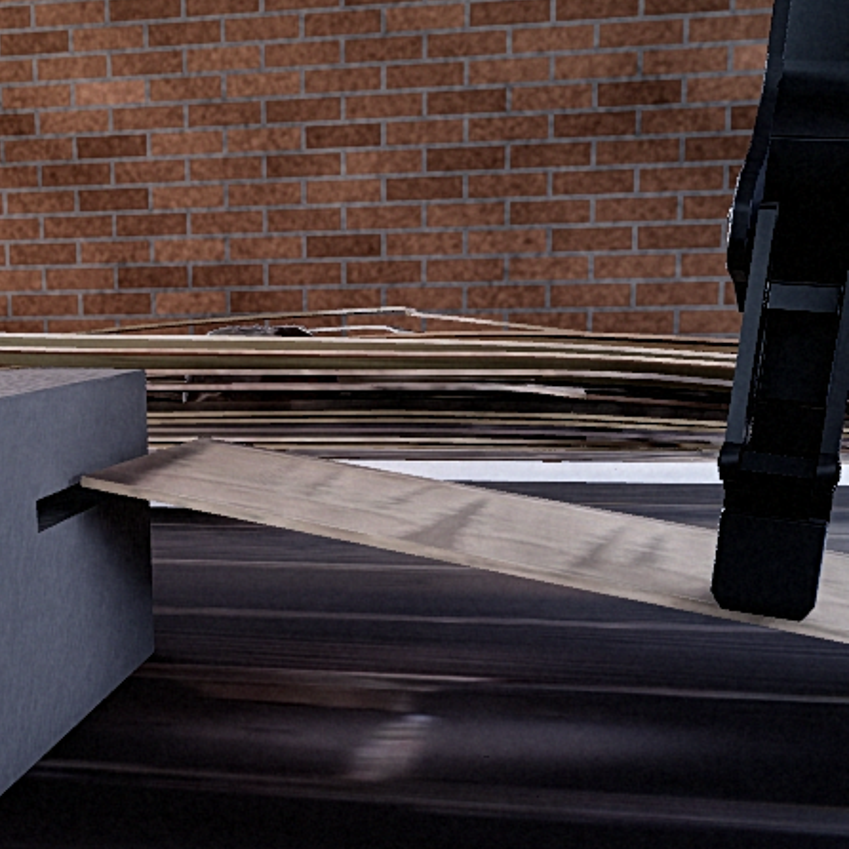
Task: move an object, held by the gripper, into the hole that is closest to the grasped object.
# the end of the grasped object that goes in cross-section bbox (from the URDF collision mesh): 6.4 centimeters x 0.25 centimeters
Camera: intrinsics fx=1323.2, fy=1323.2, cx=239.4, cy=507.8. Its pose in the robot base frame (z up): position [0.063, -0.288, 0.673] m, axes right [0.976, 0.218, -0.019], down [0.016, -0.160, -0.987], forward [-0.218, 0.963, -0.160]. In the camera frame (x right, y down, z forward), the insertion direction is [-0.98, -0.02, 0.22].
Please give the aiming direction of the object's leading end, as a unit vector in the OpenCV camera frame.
[-0.91, -0.18, 0.38]
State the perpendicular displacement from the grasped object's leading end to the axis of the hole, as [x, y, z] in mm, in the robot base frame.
[0.0, -13.7, -6.9]
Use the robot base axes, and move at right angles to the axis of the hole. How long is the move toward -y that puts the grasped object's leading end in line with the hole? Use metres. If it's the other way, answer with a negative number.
+0.0137
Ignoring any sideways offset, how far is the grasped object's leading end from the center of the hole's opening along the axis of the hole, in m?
0.0109 m
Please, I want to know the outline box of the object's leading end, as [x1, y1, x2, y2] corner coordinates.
[80, 436, 202, 486]
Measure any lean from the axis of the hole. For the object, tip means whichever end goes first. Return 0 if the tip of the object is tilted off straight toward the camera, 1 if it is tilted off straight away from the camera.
1
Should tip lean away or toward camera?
toward
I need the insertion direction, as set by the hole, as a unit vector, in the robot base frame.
[-1.00, 0.00, 0.00]
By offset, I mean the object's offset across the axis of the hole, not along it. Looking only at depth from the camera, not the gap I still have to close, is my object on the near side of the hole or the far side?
It's on the far side.
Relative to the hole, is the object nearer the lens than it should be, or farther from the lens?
Farther
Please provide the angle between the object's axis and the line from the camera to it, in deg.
63°
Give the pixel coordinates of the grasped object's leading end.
(146, 459)
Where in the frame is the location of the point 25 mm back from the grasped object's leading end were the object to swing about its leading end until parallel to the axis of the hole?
(243, 460)
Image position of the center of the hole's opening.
(88, 493)
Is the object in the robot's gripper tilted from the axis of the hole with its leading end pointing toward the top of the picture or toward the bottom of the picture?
up
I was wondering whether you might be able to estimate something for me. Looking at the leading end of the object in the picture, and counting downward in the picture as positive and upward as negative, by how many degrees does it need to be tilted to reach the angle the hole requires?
+9°
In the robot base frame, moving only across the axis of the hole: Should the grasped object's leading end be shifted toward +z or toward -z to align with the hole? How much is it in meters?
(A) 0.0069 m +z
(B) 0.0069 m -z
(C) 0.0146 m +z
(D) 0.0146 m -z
B
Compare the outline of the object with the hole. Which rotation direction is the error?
Counterclockwise
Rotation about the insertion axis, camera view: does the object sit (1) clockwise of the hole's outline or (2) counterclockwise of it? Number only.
2
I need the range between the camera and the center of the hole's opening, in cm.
32.5 cm
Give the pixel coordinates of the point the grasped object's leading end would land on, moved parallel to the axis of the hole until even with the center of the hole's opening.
(105, 458)
